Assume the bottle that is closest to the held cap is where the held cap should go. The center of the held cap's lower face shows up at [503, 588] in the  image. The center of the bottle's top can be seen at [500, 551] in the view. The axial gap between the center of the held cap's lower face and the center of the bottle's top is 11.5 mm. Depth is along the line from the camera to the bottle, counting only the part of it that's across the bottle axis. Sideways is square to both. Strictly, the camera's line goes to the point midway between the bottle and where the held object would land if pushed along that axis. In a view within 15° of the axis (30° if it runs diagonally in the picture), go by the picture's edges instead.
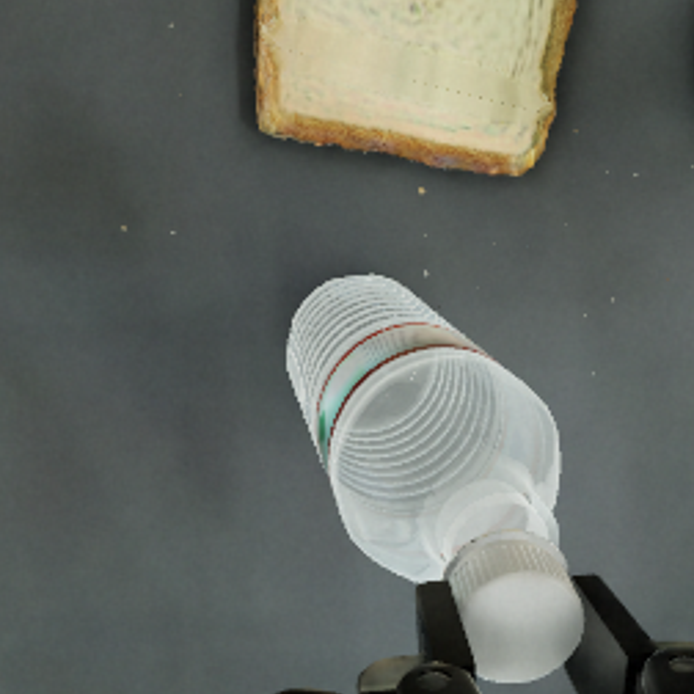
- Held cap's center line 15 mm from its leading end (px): [518, 628]
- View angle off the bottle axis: 31 degrees
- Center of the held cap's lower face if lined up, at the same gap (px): [516, 575]
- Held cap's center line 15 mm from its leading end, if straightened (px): [526, 625]
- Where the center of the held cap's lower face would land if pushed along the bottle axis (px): [487, 563]
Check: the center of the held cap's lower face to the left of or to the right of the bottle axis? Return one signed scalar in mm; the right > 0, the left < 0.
-3.7
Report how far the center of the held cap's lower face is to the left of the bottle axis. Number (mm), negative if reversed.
3.7
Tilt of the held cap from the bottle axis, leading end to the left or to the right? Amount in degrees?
Right, 6 degrees
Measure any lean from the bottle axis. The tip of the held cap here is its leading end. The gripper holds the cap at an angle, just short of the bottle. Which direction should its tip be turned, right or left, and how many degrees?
Left, 6 degrees
